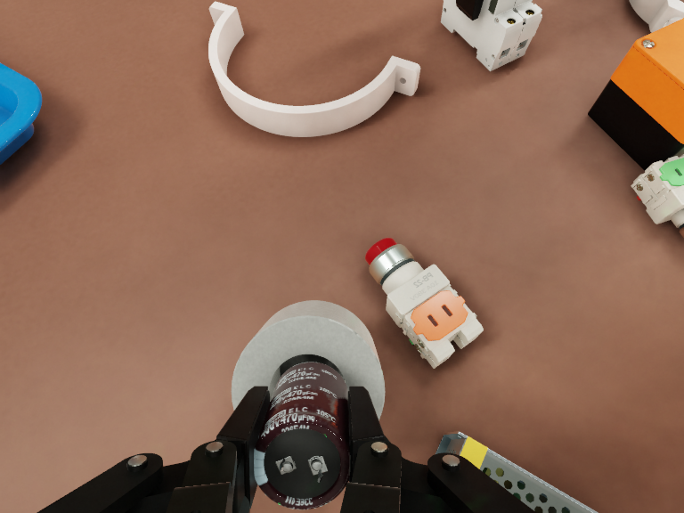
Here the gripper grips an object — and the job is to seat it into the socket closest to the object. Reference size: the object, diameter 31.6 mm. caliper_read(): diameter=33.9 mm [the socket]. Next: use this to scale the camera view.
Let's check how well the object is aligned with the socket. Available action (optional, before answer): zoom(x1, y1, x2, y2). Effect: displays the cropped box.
zoom(210, 303, 420, 513)
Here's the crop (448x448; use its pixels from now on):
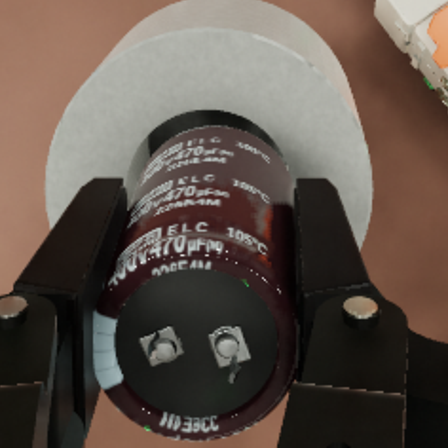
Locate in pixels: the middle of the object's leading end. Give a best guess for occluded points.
(216, 200)
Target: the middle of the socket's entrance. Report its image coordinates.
(208, 190)
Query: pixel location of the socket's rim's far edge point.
(192, 269)
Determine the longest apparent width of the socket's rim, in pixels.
165
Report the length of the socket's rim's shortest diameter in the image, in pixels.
161
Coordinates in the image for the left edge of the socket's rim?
(127, 174)
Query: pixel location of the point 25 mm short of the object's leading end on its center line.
(206, 268)
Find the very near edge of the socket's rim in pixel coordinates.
(224, 111)
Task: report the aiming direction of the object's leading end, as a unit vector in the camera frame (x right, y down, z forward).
[-0.01, -0.13, 0.99]
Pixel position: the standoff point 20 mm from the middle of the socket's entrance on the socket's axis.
(199, 233)
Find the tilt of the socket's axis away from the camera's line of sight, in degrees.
22
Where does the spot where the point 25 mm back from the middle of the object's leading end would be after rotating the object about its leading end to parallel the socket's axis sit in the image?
(205, 257)
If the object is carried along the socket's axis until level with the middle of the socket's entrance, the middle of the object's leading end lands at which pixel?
(218, 189)
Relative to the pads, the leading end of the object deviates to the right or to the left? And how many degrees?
0°
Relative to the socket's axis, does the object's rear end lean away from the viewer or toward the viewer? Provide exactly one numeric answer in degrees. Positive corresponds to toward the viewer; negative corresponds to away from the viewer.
-4
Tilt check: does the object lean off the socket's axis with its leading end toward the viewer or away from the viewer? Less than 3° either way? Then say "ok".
Toward
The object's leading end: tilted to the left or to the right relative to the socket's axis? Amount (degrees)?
1° left
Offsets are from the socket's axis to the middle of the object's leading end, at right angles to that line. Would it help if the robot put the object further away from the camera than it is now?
Yes
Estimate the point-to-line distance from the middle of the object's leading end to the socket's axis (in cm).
0.20
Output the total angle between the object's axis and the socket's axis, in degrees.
4
